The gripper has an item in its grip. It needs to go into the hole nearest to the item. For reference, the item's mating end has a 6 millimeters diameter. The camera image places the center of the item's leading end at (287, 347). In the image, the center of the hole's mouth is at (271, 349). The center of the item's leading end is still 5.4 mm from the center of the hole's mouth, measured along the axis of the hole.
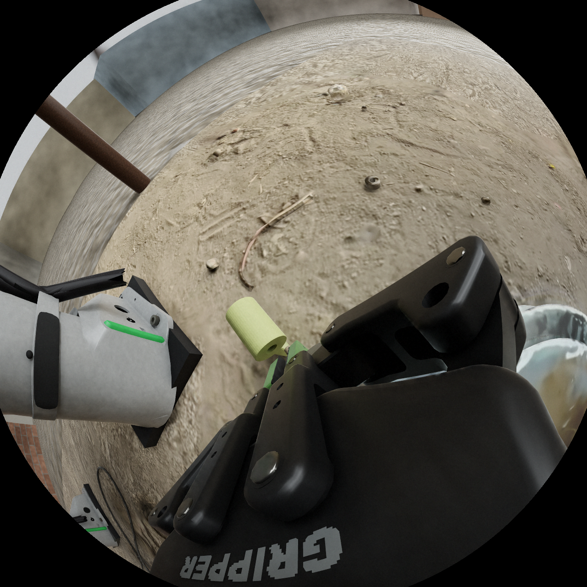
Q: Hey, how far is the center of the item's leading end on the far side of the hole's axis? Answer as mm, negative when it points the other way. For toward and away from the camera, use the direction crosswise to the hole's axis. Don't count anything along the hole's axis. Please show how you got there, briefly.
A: Leading end at (287, 347), hole at (271, 349)
Gap along the axis ≈ 5.4 mm
Pushed straight in, it lands at (282, 341)
Its miss has a component of 1.4 px to the far side
Scale that way ≈ 0.51 px/mm
Offset = 1.4 / 0.51 = 2.7 mm
So: +2.7
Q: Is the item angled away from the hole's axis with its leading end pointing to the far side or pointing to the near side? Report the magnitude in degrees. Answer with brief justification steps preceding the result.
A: If it were straight, the item would be seen about 73° from end-on
It's seen about 62° from end-on
Its tail end leans 73 - 62 = 11° to the near side, so its leading end points to the far side
So: far side, 11 degrees
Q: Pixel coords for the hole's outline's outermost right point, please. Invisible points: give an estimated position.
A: (276, 344)
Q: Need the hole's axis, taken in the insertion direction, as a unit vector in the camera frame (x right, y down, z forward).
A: [-0.63, -0.64, 0.44]
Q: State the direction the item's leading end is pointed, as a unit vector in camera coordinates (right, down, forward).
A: [-0.54, -0.58, 0.61]
